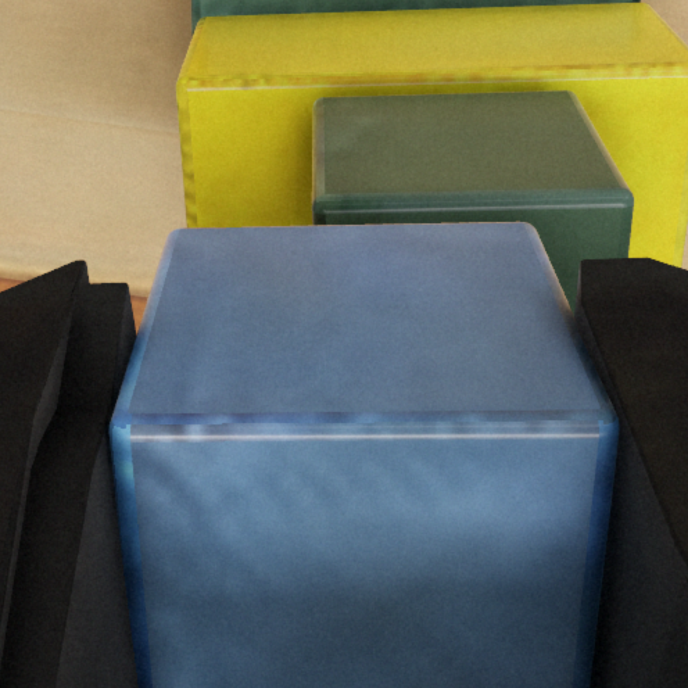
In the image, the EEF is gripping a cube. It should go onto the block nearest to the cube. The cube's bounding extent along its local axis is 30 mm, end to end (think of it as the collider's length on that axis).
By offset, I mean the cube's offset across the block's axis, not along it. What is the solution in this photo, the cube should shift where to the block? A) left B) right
B

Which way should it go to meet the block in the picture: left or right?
Right

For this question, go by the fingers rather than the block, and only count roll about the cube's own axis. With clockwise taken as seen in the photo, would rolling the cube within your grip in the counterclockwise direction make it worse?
No

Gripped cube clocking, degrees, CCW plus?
-2°

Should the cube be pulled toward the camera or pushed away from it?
pushed

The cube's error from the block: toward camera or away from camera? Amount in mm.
Toward camera, 5.8 mm.

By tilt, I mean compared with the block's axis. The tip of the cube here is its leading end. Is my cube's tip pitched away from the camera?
Yes.

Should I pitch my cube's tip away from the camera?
No.

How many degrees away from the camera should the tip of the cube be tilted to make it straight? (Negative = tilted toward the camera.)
-3°
